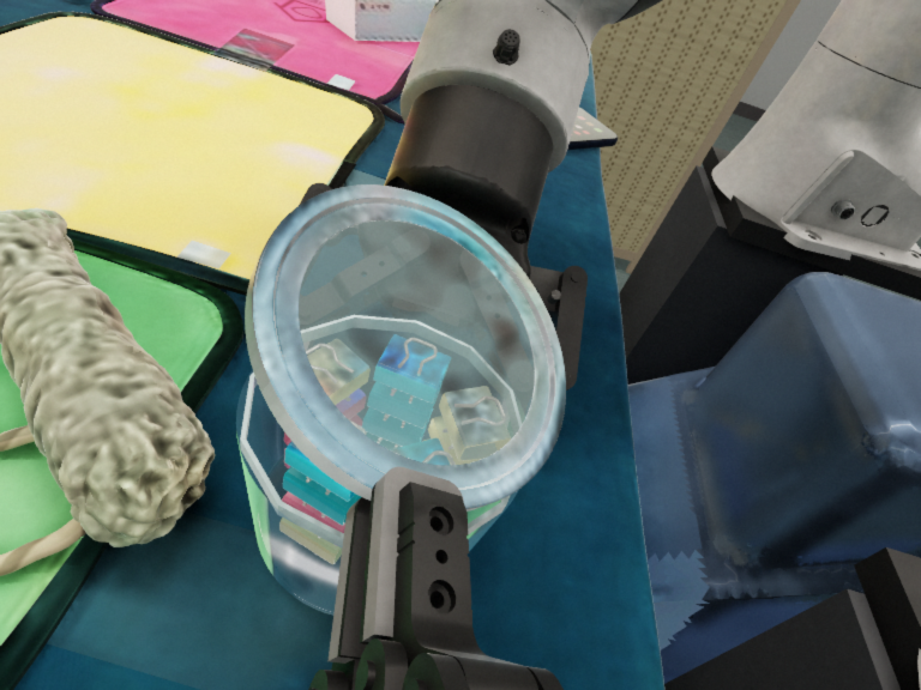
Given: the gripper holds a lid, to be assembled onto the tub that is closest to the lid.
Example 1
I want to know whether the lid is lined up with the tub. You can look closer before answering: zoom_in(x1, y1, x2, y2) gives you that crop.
zoom_in(180, 70, 750, 640)
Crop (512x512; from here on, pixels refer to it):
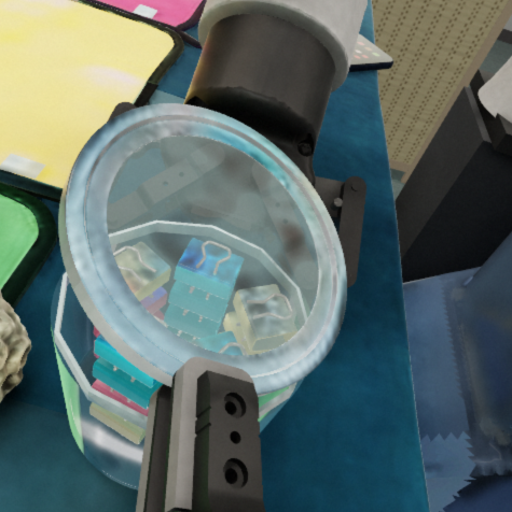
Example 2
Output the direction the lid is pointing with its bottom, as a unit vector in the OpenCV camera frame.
[-0.54, 0.41, 0.73]
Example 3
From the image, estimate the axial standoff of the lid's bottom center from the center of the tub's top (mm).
30.9 mm
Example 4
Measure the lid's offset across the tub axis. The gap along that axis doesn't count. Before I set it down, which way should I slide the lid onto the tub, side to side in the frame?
Left
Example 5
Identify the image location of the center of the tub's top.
[191, 307]
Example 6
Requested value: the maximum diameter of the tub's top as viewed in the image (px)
257 px
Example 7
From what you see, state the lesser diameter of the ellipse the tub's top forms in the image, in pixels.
207 px
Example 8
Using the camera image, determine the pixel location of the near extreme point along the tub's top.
[155, 426]
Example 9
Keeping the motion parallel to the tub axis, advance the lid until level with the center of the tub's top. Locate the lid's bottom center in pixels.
[200, 299]
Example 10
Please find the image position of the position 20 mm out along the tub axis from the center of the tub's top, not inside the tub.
[201, 272]
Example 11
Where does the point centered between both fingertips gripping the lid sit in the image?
[201, 405]
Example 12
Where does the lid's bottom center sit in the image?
[217, 243]
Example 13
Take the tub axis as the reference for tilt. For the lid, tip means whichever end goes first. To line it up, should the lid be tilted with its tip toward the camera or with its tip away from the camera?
Tilt it 11° with its tip toward the camera.
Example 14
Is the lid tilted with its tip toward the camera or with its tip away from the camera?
It's tilted 11° with its tip away from the camera.
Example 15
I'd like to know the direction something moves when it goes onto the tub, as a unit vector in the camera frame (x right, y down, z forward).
[-0.25, 0.69, 0.68]
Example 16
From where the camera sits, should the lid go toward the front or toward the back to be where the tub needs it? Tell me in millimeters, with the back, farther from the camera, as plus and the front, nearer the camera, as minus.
-5.0 mm
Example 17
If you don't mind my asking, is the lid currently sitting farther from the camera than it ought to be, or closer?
farther
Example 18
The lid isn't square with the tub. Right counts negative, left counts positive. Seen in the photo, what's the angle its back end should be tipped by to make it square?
20°
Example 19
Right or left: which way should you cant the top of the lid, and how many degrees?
Left, 20 degrees
